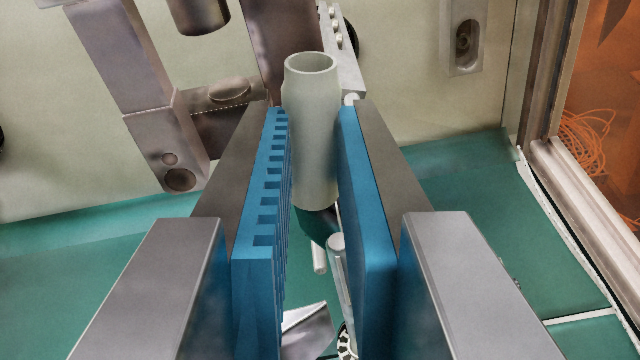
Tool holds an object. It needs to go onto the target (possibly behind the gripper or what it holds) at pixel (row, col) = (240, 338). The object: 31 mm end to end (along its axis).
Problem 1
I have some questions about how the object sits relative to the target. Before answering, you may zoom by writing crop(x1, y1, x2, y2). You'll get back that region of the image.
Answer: crop(110, 10, 460, 360)
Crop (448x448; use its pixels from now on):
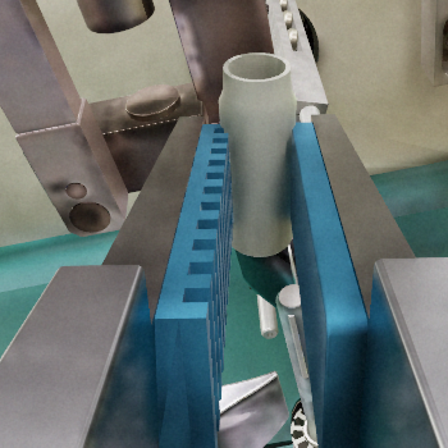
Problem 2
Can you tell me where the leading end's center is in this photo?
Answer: [260, 236]
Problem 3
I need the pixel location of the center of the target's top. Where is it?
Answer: [292, 295]
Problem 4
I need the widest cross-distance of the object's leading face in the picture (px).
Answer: 65 px
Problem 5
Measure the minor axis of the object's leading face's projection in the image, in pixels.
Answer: 43 px
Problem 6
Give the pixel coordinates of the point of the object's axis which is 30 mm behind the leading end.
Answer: [256, 70]
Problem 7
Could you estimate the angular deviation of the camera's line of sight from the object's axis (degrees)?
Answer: 49 degrees
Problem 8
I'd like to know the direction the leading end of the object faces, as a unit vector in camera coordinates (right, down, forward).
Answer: [0.01, 0.78, 0.63]
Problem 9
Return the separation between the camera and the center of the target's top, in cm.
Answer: 12.2 cm
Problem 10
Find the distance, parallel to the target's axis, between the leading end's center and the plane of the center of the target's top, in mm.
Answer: 25.2 mm
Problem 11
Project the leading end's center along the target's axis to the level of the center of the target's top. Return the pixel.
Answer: [282, 323]
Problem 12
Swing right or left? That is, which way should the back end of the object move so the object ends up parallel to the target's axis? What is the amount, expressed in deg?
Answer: left, 10 degrees
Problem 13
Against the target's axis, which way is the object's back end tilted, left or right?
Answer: right
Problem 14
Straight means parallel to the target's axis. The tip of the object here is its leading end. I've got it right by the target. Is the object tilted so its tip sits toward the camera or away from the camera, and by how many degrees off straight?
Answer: Tip toward the camera, 3°
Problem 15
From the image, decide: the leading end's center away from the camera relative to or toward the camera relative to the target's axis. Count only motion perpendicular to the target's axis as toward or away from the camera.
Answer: toward
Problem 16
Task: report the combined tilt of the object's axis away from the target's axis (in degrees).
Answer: 10 degrees
